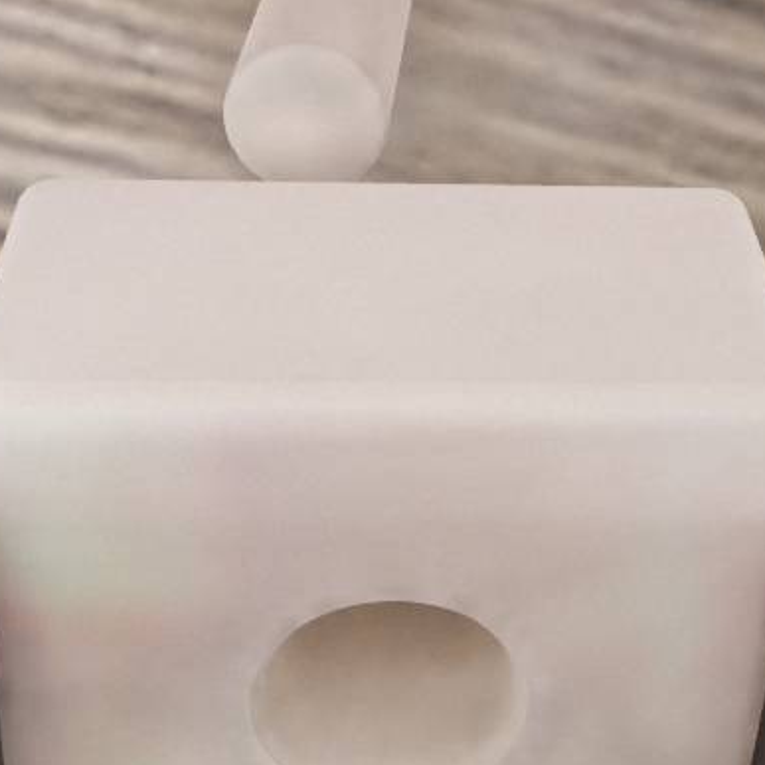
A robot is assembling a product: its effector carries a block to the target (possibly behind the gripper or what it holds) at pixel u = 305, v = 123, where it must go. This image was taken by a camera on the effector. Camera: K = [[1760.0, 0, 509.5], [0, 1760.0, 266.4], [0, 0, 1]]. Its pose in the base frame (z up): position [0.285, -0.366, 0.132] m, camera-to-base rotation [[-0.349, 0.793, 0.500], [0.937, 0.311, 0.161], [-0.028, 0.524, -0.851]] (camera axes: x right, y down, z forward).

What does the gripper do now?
Tilt the block's rear end 5.4 deg left, pivoting on its leading end. Shift the block 7.0 mm left and 5.7 mm towards the camera. Then slide it straight on.
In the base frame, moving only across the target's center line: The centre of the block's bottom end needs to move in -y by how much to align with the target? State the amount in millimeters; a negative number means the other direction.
+7.7
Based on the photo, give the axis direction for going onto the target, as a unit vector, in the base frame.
[0.00, 0.00, -1.00]
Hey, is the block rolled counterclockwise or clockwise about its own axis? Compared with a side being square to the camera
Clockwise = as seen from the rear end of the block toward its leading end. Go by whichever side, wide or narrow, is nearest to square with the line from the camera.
clockwise
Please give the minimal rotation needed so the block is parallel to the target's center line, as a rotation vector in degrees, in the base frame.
[5, 2, 0]
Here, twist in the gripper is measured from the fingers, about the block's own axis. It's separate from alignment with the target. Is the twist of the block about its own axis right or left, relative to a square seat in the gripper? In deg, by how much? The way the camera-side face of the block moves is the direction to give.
1.4 deg left
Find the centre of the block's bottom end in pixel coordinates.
[383, 460]
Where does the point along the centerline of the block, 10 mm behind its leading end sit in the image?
[385, 612]
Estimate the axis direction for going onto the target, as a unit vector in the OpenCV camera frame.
[0.03, -0.52, 0.85]
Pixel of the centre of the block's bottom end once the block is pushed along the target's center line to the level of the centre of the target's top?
[414, 240]
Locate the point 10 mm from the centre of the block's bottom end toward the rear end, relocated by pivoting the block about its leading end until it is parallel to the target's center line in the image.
[361, 614]
